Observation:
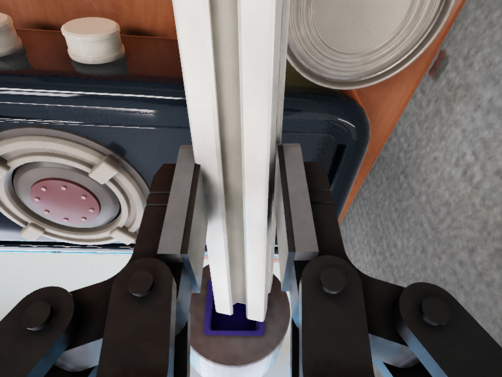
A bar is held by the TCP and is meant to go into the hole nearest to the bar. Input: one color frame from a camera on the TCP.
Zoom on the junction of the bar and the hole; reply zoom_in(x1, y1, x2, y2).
zoom_in(110, 100, 370, 360)
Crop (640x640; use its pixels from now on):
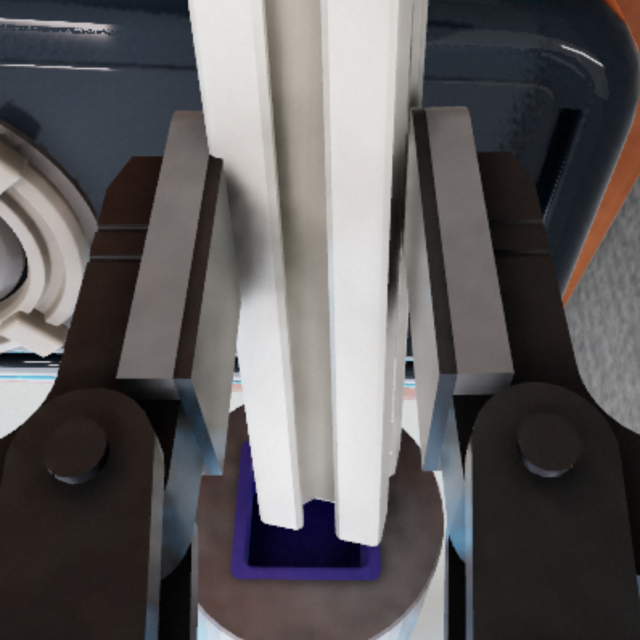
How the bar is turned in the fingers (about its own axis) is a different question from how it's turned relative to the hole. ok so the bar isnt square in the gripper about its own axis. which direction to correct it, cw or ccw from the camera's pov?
ccw
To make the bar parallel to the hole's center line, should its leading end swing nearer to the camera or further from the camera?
Further
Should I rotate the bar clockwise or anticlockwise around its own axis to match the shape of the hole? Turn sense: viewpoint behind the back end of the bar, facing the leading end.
Anticlockwise
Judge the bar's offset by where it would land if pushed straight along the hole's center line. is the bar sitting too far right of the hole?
yes
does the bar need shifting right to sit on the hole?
no
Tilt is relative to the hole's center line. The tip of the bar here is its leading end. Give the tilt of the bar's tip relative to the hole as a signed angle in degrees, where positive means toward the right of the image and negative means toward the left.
+4°
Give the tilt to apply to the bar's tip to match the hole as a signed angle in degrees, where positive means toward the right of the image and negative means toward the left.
-4°
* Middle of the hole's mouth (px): [307, 506]
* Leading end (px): [332, 479]
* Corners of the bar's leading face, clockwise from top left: [292, 420], [401, 441], [379, 547], [258, 521]
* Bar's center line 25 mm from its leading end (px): [330, 390]
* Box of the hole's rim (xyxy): [242, 450, 369, 568]
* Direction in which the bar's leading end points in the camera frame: [0.01, 0.77, 0.63]
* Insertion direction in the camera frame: [-0.07, 0.71, 0.70]
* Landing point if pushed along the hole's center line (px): [329, 505]
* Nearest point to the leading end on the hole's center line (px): [309, 480]
